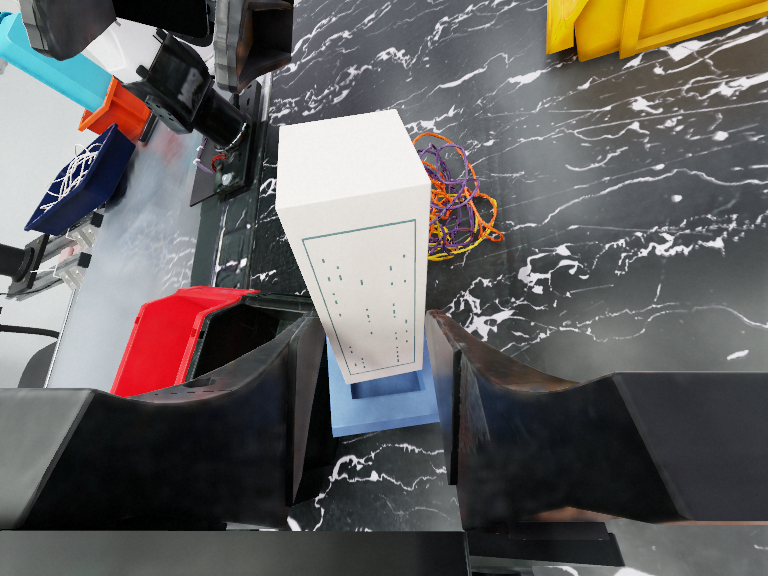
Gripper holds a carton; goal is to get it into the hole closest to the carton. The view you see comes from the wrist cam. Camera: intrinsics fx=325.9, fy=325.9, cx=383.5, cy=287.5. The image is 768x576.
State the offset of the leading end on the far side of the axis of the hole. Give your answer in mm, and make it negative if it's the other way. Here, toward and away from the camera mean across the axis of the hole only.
-1
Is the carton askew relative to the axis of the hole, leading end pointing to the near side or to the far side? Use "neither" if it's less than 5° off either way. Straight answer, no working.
neither
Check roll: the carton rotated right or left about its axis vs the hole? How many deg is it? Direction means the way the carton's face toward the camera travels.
Right, 1°
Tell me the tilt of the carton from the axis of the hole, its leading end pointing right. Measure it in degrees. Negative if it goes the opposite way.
8
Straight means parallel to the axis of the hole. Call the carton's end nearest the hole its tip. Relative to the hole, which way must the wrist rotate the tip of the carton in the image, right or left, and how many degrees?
Left, 8 degrees
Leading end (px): (377, 339)
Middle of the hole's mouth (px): (382, 356)
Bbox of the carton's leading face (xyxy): [338, 301, 422, 385]
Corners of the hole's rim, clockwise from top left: (344, 327), (408, 321), (426, 390), (351, 399)
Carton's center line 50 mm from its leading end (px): (368, 288)
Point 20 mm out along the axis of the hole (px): (385, 341)
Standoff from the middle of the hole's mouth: 23 mm
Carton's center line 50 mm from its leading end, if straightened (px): (383, 286)
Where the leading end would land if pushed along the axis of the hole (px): (375, 357)
